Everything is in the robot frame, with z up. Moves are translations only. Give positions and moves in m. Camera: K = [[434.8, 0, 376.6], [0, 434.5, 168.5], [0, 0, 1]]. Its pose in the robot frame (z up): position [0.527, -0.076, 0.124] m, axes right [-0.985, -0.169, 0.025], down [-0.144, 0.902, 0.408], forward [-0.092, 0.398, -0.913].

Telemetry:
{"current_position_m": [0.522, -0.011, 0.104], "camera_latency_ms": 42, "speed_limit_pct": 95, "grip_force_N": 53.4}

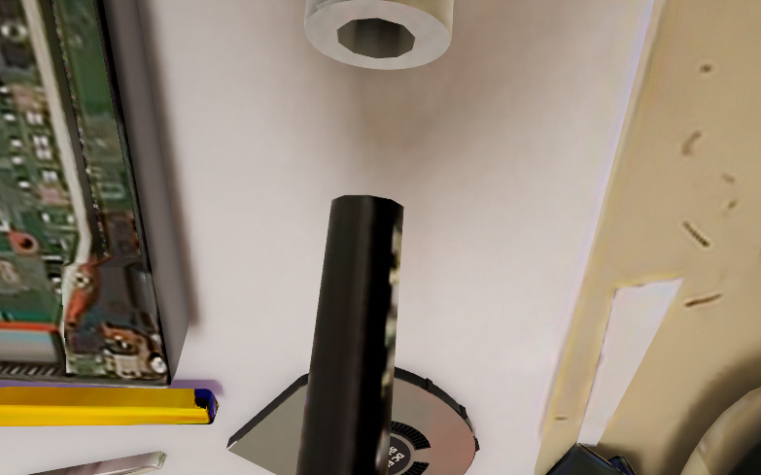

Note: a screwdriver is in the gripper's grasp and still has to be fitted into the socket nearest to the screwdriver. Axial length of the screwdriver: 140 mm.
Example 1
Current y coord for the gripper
-0.011

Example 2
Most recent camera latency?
42 ms

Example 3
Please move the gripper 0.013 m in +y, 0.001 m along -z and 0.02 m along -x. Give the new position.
[0.502, 0.002, 0.103]

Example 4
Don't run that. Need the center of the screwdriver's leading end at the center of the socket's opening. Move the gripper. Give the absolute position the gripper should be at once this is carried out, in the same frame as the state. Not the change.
[0.524, -0.030, 0.091]
